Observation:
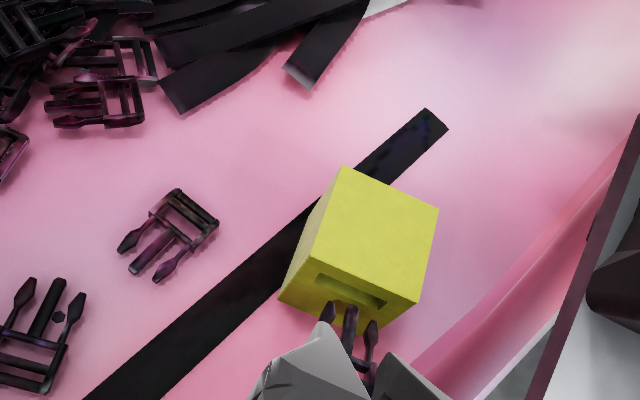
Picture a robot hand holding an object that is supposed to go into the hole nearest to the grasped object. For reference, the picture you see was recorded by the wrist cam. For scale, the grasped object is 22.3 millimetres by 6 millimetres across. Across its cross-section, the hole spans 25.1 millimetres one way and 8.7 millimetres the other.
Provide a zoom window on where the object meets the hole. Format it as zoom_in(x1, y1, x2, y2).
zoom_in(300, 250, 430, 380)
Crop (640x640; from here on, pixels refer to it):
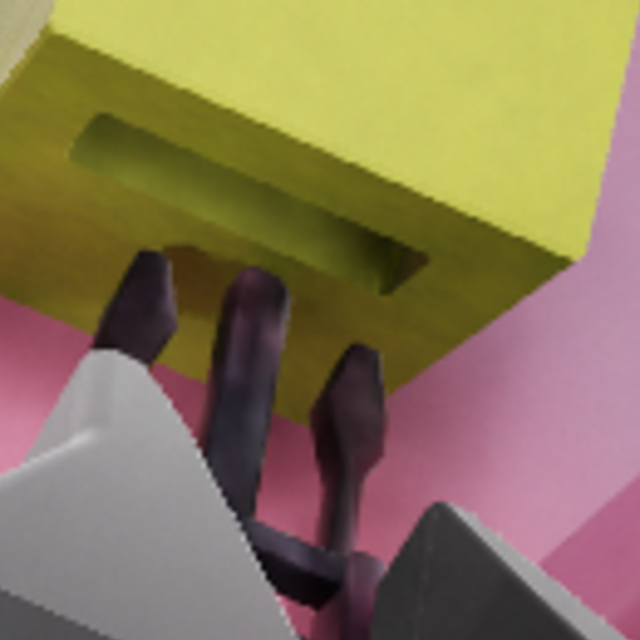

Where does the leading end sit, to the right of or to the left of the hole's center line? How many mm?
right, 2.4 mm

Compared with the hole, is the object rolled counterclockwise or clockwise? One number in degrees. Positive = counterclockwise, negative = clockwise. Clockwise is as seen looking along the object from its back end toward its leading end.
-1

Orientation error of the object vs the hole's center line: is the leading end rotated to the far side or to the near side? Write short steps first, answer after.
If it were straight, the object would be seen about 65° from end-on
It's seen about 49° from end-on
Its back end leans 65 - 49 = 16° to the near side, so its leading end points to the far side
=> far side

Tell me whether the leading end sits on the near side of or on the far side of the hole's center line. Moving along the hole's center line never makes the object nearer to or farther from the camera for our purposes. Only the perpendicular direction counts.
far side

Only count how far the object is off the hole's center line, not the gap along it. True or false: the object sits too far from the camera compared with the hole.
True

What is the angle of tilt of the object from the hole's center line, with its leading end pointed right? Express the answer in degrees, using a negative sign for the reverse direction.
-4

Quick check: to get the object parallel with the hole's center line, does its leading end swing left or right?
right
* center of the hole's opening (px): (245, 206)
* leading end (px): (260, 282)
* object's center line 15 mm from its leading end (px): (228, 454)
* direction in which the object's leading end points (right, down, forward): [0.18, -0.61, 0.77]
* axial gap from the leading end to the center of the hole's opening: 1.2 mm
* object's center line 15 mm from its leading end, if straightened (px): (202, 479)
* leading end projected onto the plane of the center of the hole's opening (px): (264, 268)
